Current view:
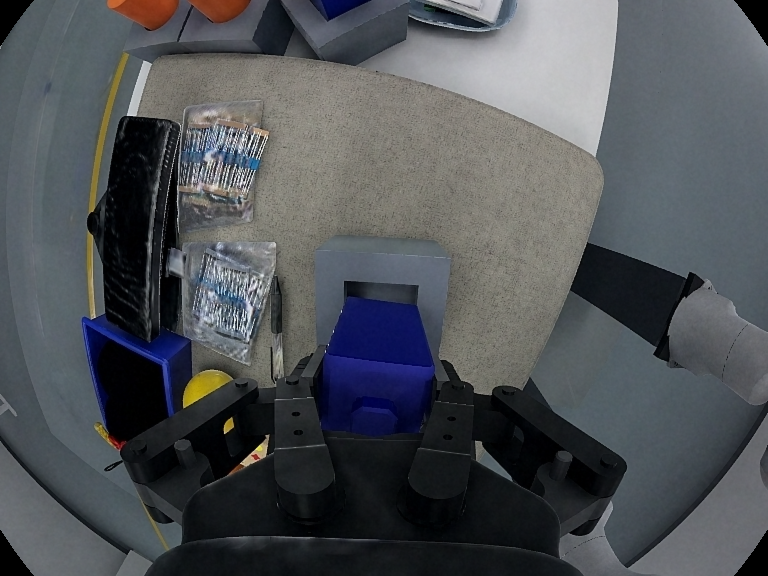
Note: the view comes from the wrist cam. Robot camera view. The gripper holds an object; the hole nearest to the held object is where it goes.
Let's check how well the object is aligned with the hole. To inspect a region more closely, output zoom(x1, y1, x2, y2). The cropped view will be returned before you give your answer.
zoom(240, 200, 520, 480)
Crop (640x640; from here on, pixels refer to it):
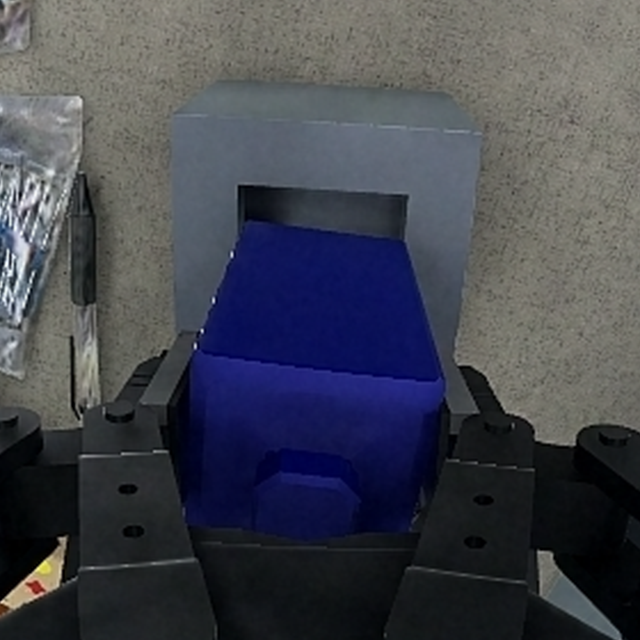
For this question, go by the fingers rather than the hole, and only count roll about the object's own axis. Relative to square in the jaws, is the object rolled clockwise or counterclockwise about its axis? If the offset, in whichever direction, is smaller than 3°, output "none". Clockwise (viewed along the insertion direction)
Clockwise
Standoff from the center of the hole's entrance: 14.2 mm
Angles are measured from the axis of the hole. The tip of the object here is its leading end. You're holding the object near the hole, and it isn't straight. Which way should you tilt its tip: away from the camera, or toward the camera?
toward
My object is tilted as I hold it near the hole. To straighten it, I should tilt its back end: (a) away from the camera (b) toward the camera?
a
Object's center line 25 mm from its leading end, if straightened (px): [311, 346]
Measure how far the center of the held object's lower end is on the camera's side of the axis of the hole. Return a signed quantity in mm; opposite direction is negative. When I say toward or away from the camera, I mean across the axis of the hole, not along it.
-4.8
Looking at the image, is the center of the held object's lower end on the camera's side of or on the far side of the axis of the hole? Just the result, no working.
Far side
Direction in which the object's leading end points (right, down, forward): [0.01, -0.26, 0.96]
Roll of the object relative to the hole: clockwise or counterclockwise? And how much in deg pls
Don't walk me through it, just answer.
4.4° clockwise
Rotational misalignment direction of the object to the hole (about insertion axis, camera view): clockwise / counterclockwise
clockwise
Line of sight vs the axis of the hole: 22.6°
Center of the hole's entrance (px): [318, 268]
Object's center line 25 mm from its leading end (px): [313, 343]
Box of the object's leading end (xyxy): [231, 218, 406, 380]
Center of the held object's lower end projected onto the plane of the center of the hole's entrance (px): [317, 283]
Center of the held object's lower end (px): [315, 303]
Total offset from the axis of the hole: 4.8 mm
